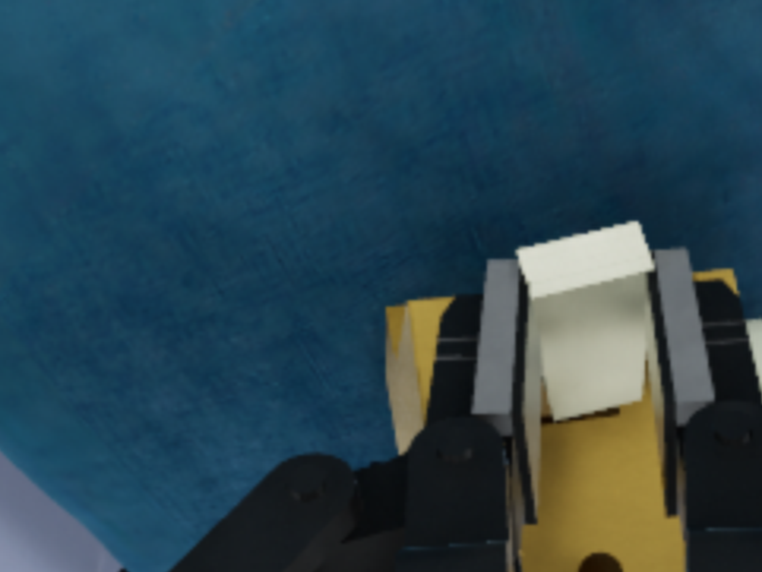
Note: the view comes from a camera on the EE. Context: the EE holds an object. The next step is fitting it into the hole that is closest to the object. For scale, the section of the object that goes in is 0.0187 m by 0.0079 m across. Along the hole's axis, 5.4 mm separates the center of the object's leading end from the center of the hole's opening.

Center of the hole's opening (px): [570, 399]
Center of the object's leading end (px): [593, 392]
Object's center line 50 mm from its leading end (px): [588, 315]
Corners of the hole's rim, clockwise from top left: [519, 383], [612, 372], [620, 415], [526, 426]
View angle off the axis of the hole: 18 degrees
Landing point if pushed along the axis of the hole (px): [588, 399]
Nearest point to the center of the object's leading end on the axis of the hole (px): [575, 393]
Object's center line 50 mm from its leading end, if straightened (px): [653, 317]
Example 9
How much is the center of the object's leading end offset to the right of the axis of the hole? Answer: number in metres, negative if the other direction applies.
0.0038
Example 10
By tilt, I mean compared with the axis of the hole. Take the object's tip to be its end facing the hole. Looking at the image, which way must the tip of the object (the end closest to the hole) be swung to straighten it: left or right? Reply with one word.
left
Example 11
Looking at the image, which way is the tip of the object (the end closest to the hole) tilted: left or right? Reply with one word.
right
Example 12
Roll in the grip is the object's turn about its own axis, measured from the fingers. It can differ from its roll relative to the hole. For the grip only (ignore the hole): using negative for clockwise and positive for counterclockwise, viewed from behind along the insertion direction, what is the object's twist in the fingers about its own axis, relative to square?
11°
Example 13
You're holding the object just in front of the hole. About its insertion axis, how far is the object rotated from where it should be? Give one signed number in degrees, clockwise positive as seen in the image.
-4°
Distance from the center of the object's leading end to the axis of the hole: 0.0038 m
